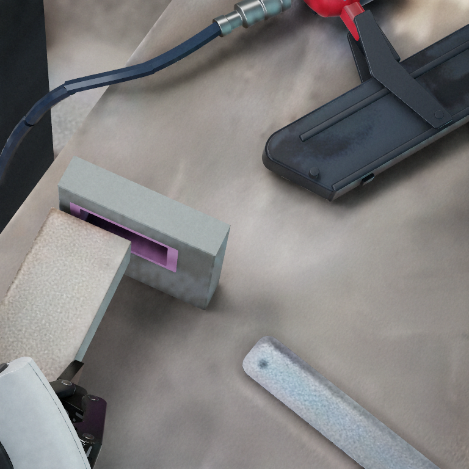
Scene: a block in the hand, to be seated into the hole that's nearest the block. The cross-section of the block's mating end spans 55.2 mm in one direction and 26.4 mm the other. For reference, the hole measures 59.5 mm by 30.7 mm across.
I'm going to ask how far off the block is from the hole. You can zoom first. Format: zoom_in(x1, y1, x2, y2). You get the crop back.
zoom_in(0, 130, 260, 390)
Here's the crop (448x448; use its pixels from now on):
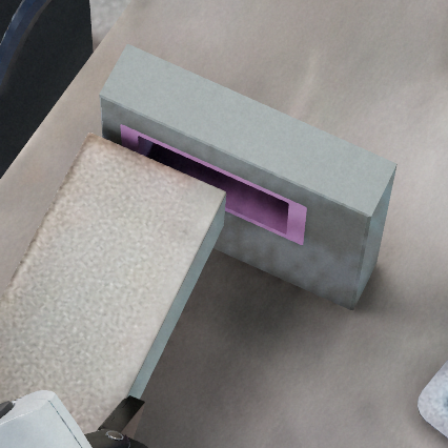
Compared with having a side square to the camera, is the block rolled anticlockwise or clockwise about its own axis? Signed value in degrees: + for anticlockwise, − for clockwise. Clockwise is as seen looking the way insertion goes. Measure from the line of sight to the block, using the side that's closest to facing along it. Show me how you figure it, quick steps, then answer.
Across its leading end, its midline runs from [88, 148] to [226, 208]
Square to the camera, that would run from [90, 141] to [224, 215]
So it's rolled about 12° anticlockwise
So: +12
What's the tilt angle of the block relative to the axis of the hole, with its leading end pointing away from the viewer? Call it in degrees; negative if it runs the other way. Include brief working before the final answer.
Leading end at [157, 178]
50 mm back along its center line: [94, 291]
If it were straight, that would be at [94, 296]
The difference has a component of 4.1 px toward the viewer
At about 0.82 px/mm, that's 4.1 / 0.82 = 5.0 mm
Its tail end leans asin(5.0 / 50) = 6° that way, so its leading end points away from the viewer
So: +6
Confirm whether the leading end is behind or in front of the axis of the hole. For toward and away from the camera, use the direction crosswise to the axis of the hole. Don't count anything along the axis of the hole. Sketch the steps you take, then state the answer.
Leading end at [157, 178], hole at [213, 185]
Gap along the axis ≈ 5.4 mm
Pushed straight in, it lands at [164, 165]
Its miss has a component of 5.2 px away from the viewer
Scale that way ≈ 0.95 px/mm
Offset = 5.2 / 0.95 = 5.5 mm
So: behind
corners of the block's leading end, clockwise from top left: [88, 130], [228, 191], [224, 225], [88, 165]
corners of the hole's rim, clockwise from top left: [137, 135], [289, 203], [286, 234], [139, 168]
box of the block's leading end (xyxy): [88, 130, 228, 225]
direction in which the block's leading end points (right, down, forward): [0.39, -0.79, 0.47]
